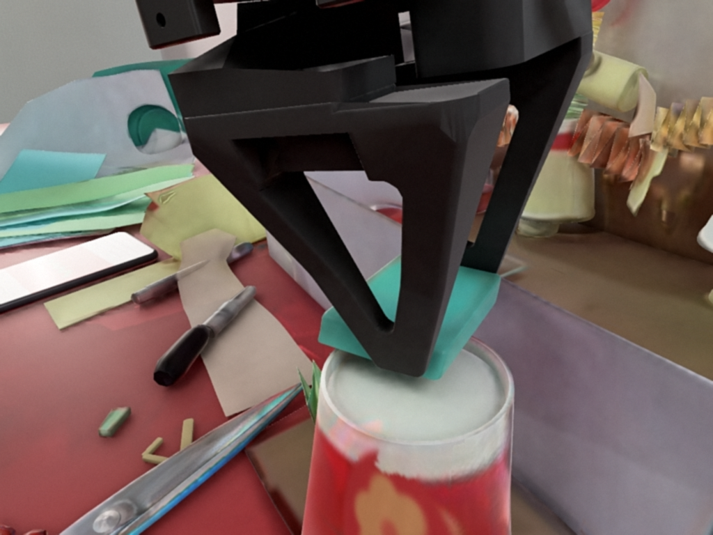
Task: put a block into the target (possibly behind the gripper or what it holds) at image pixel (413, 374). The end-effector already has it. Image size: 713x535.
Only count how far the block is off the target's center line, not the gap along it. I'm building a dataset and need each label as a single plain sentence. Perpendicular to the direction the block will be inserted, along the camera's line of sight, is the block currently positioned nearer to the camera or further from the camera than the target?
It is positioned further from the camera.

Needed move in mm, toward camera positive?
22 mm

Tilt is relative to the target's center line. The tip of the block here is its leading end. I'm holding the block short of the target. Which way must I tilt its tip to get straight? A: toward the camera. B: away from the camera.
A

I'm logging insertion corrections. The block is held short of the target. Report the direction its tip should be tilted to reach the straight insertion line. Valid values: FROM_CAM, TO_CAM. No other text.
TO_CAM

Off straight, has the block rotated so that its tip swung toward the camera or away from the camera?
Away from the camera
